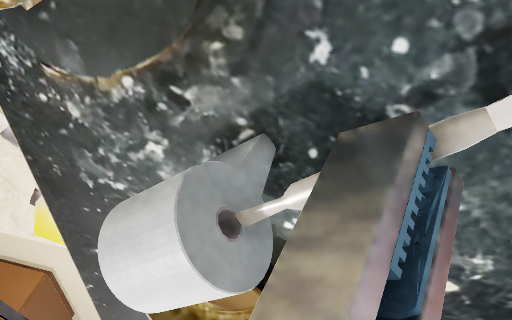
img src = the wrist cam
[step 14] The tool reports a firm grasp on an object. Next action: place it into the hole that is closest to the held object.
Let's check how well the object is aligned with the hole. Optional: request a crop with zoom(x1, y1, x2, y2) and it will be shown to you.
zoom(190, 170, 310, 290)
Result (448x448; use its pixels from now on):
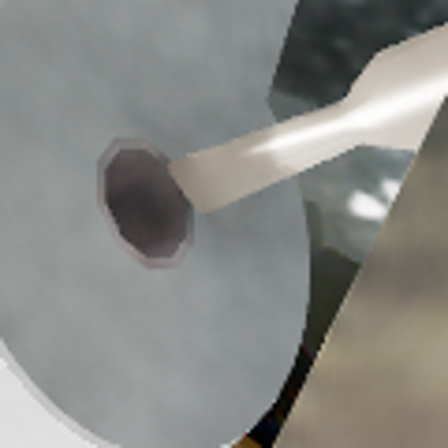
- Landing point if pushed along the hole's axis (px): (157, 199)
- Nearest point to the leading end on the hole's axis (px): (174, 192)
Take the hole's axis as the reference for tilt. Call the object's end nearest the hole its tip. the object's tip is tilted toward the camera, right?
yes
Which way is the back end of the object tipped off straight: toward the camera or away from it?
The back end is tipped away from the camera.
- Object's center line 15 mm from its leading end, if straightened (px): (315, 142)
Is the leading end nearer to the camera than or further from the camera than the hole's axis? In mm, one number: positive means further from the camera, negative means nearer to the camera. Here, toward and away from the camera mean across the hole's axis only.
1.5
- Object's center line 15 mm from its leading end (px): (322, 133)
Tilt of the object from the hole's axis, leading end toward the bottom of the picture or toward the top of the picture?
Down
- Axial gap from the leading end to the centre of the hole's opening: 3.5 mm
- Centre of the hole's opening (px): (146, 202)
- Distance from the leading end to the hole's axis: 1.5 mm
